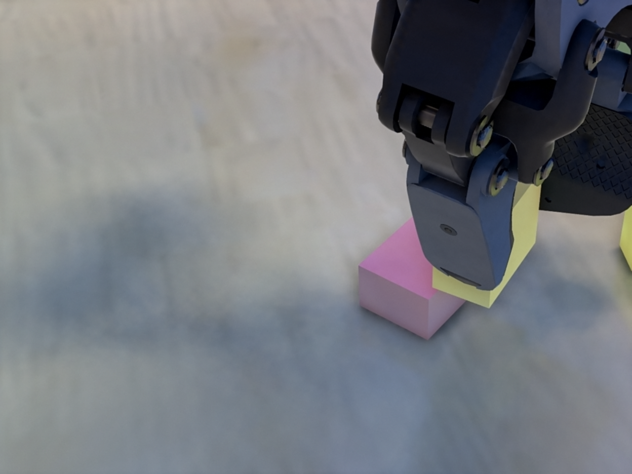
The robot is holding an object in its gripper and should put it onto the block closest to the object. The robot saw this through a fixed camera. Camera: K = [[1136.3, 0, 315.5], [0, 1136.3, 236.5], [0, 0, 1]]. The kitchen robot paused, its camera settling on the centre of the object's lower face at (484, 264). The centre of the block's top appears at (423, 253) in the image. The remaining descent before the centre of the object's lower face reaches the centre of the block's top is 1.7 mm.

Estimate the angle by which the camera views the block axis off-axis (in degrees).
48

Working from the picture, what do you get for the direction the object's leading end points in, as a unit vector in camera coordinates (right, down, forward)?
[0.05, 0.76, 0.65]

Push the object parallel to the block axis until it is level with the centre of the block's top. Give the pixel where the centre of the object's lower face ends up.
(484, 269)

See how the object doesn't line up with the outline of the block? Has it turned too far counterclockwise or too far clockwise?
counterclockwise

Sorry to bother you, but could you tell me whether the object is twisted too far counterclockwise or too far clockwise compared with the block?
Counterclockwise

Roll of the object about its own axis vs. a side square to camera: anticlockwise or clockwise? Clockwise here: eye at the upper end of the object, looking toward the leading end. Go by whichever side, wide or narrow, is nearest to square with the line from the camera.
clockwise

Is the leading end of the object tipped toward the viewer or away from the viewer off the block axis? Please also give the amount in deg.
0°

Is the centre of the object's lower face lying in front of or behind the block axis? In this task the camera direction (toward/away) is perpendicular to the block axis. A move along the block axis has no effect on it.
in front

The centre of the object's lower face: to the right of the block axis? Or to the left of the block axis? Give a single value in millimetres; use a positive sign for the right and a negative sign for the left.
17

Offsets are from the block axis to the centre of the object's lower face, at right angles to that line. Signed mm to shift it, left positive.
17 mm
